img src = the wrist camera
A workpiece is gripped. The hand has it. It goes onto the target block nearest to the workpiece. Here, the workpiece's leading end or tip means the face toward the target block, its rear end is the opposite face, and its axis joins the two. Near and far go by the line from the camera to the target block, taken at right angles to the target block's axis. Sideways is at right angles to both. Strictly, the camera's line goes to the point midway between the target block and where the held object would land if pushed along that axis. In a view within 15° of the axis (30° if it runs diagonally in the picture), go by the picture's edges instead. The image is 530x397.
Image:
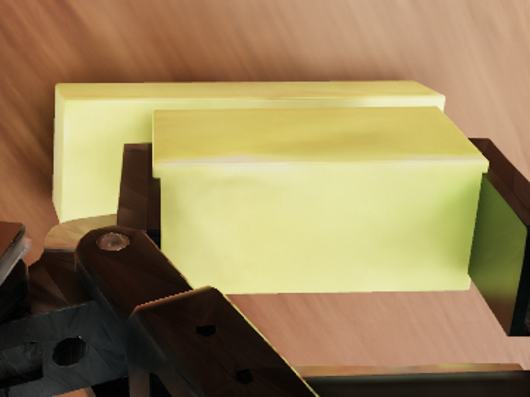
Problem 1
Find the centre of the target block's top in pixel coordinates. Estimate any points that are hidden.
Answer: x=260, y=159

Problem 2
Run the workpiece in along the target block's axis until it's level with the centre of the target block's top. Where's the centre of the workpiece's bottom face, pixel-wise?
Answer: x=277, y=151

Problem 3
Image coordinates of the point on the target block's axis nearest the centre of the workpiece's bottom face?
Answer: x=274, y=174

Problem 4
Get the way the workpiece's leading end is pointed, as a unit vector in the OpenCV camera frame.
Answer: [0.00, -0.39, 0.92]

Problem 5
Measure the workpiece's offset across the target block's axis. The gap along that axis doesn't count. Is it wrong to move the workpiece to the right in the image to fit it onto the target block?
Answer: Yes

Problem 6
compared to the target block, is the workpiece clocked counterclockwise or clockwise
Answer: counterclockwise

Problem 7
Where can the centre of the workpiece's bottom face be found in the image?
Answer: x=292, y=165

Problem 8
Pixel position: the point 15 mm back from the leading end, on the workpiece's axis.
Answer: x=303, y=198

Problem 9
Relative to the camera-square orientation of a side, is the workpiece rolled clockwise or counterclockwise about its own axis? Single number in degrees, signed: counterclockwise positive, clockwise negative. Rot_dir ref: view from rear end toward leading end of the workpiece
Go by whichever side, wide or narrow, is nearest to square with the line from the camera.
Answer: -20

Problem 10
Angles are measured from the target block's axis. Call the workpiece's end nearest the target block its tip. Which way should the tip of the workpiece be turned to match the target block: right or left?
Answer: Left

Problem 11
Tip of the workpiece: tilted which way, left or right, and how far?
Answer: 12° to the right

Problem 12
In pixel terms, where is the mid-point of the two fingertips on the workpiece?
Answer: x=298, y=174
